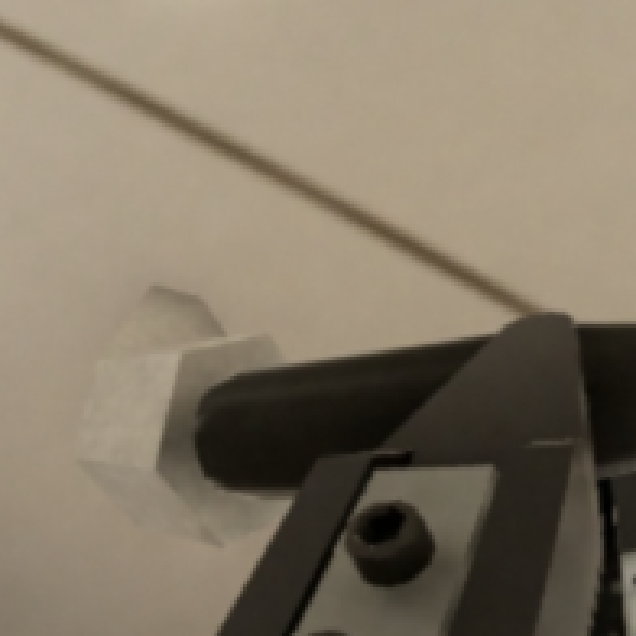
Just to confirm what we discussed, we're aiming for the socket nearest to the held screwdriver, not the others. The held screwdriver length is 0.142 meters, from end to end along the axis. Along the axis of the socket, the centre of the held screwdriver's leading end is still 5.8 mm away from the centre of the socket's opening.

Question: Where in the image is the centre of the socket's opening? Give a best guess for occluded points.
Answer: (245, 437)
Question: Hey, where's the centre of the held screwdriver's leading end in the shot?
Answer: (223, 437)
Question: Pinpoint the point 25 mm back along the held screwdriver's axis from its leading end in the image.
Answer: (376, 425)
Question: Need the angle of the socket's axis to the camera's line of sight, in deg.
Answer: 39
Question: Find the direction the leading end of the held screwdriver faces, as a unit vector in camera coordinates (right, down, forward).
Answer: [-0.89, 0.17, 0.42]
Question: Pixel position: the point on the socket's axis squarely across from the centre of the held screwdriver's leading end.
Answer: (269, 438)
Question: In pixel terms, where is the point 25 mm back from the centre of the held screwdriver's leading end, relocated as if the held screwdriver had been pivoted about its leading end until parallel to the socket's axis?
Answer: (348, 441)
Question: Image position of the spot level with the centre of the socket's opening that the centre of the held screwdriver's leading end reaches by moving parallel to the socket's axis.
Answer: (200, 436)
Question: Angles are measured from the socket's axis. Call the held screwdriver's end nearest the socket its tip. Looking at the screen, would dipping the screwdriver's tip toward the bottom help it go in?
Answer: No
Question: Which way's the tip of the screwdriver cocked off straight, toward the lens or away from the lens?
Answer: Toward
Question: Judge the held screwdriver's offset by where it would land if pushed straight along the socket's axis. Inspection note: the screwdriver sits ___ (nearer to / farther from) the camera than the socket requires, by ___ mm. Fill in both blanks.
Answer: Nearer to, 9.0 mm
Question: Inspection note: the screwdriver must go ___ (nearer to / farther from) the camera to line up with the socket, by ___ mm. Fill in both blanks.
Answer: Farther from, 9.0 mm
